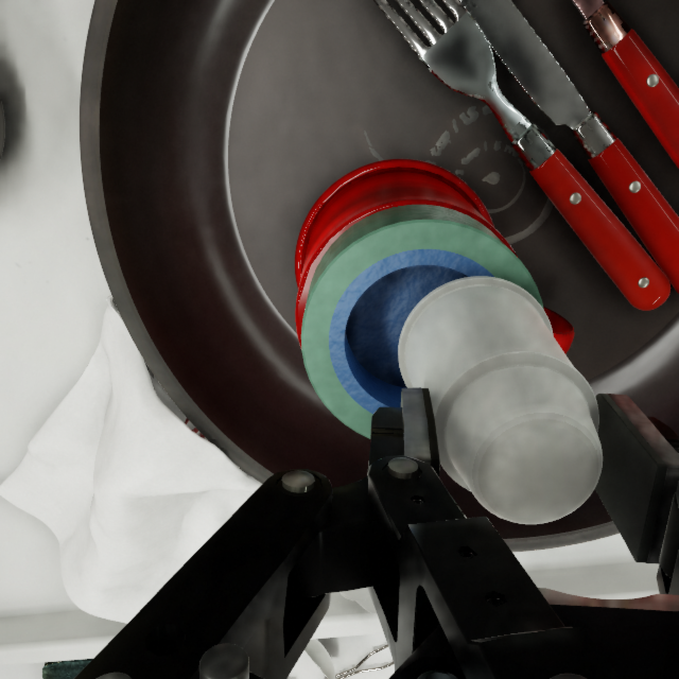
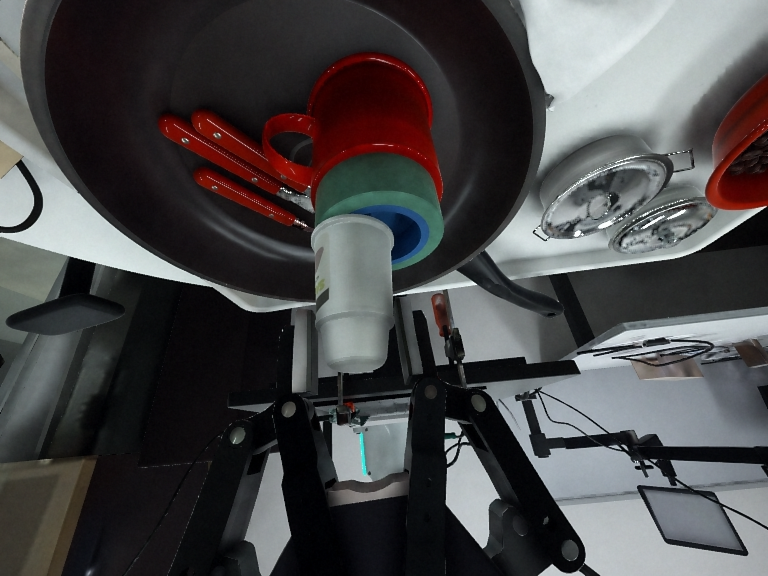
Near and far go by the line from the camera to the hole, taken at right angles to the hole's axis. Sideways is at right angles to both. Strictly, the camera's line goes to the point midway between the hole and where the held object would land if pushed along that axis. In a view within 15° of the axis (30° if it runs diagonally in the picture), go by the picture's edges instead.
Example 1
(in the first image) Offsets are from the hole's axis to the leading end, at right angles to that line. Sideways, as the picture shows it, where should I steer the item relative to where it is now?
Further left

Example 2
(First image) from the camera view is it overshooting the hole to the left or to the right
to the right

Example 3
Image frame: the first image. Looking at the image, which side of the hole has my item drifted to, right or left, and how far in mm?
Right, 14 mm

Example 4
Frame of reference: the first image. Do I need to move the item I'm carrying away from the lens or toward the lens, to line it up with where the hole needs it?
I need to move it toward the lens.

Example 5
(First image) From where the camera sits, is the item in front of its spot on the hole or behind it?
behind

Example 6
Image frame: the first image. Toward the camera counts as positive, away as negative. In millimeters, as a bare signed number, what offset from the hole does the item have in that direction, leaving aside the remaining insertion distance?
-8
